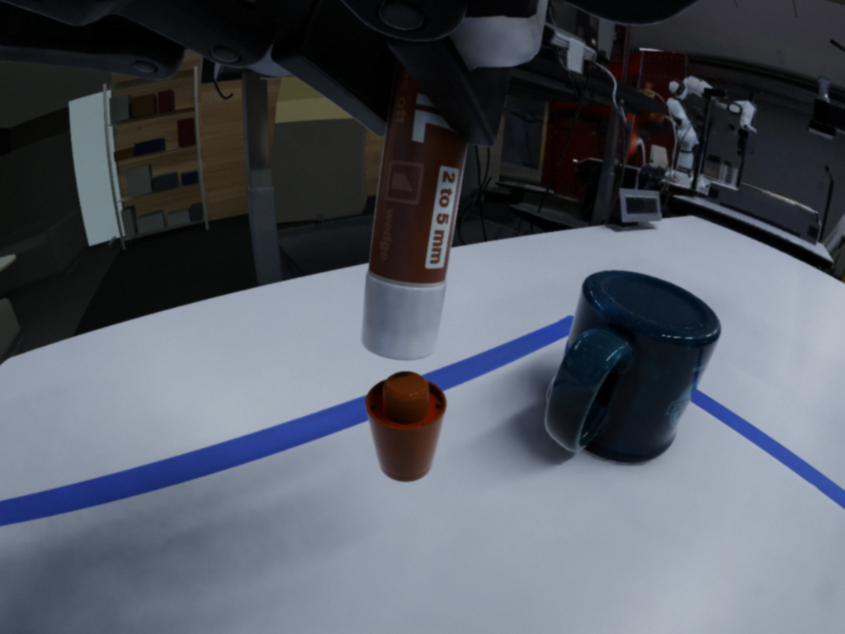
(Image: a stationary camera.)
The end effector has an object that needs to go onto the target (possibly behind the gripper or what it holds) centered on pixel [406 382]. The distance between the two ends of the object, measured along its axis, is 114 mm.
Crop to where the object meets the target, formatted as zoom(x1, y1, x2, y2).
zoom(300, 170, 590, 460)
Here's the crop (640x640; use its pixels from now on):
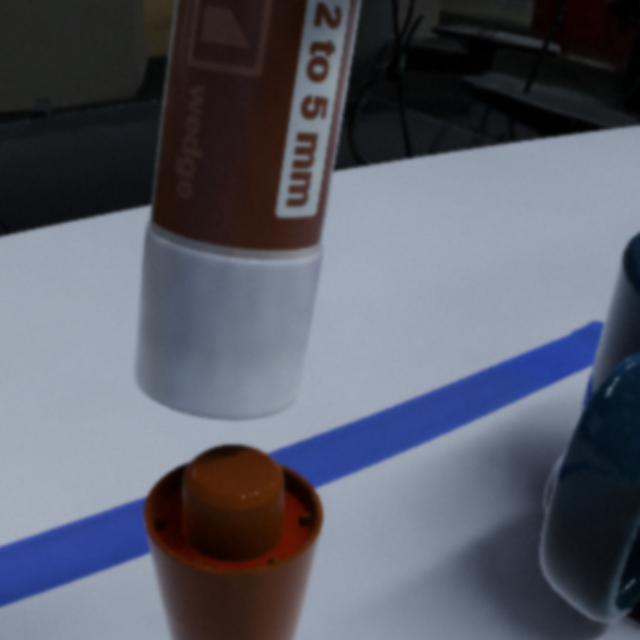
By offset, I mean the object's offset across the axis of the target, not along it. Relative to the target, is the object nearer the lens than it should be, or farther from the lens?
Farther
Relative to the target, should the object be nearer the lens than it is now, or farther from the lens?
Nearer
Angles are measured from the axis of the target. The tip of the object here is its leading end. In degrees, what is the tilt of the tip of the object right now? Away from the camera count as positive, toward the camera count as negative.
-7.3°
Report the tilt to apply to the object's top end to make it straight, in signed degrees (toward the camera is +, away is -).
+7.3°
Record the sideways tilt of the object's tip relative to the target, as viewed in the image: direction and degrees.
Left, 6.7°
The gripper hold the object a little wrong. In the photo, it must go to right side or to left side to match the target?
Right side
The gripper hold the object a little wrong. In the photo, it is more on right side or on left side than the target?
Left side
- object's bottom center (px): [216, 381]
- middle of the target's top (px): [233, 468]
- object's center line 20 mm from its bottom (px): [240, 200]
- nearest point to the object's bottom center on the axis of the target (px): [233, 433]
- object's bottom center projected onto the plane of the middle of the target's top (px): [216, 415]
